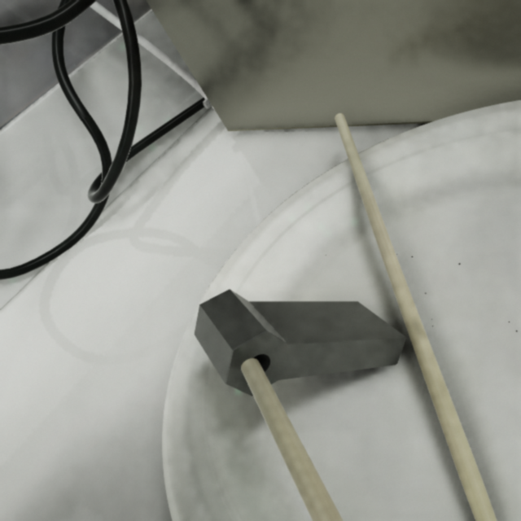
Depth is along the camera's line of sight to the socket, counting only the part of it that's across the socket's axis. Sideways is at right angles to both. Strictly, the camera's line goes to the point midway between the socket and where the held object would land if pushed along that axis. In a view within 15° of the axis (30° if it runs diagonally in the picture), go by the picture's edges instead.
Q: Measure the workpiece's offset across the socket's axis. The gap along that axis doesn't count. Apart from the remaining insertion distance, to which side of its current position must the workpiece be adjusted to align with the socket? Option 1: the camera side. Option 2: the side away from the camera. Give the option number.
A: 2
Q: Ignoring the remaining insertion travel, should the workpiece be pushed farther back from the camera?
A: Yes.
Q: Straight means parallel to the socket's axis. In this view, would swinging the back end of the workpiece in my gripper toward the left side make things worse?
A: Yes
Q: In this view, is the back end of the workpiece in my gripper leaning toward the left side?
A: Yes
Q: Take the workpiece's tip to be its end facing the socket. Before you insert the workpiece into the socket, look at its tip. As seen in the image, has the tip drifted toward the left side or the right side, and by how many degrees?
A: The right side, 7.2 degrees
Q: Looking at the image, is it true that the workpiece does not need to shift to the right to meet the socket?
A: No
